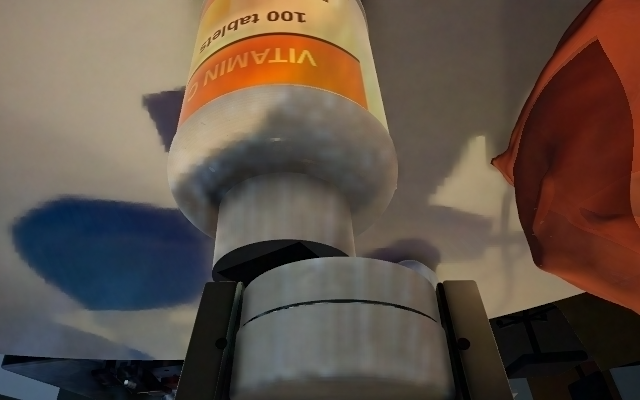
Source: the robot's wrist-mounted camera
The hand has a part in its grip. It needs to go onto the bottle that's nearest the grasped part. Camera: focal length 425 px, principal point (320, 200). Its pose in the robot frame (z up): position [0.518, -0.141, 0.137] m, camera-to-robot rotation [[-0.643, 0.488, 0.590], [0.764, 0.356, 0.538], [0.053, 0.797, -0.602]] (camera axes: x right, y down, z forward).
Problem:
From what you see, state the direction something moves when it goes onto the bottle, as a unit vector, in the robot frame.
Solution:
[0.00, 0.00, -1.00]
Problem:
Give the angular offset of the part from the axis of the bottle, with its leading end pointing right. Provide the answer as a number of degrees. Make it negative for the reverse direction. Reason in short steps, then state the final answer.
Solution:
Leading end at (338, 304)
10 mm back along its center line: (340, 355)
If it were straight, that would be at (343, 355)
The difference has a component of 2.9 px left
At about 5.35 px/mm, that's 2.9 / 5.35 = 0.5 mm
Its rear end leans asin(0.5 / 10) = 3° that way, so its leading end points right
Final answer: 3
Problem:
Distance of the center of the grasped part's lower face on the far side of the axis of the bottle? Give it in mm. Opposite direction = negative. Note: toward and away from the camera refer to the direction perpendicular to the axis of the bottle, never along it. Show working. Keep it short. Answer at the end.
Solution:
Leading end at (338, 304), bottle at (285, 277)
Gap along the axis ≈ 7.9 mm
Pushed straight on, it lands at (335, 269)
Its miss has a component of 5.3 px toward the camera
Scale that way ≈ 2.17 px/mm
Offset = 5.3 / 2.17 = 2.4 mm
Final answer: -2.4
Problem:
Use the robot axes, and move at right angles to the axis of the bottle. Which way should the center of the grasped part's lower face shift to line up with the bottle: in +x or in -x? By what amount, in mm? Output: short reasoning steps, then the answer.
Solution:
Move right ≈ -10.8 mm, along [-0.65, 0.76, 0.00]
Move away from the camera ≈ 2.4 mm, along [0.76, 0.65, 0.00]
x: -10.8 × -0.65 + 2.4 × 0.76 = 8.8 mm
Final answer: +x, 8.8 mm
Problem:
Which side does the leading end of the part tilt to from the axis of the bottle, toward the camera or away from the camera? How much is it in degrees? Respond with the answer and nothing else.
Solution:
Away, 1°
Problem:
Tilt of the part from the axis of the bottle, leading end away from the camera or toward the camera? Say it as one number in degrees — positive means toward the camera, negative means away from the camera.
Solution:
-1
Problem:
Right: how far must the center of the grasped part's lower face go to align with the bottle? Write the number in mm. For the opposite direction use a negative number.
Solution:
-10.8
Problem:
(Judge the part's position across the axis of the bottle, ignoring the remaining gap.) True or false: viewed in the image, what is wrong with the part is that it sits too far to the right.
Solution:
True
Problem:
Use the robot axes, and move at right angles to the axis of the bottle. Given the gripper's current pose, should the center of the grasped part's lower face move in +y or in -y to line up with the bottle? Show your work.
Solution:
Move right ≈ -10.8 mm, along [-0.65, 0.76, 0.00]
Move away from the camera ≈ 2.4 mm, along [0.76, 0.65, 0.00]
y: -10.8 × 0.76 + 2.4 × 0.65 = -6.6 mm
Final answer: -y
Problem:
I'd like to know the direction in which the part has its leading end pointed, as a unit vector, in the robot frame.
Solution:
[-0.03, 0.05, -1.00]
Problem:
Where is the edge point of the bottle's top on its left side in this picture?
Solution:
(212, 281)
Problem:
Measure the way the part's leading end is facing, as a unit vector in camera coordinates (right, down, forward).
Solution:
[0.00, -0.79, 0.61]
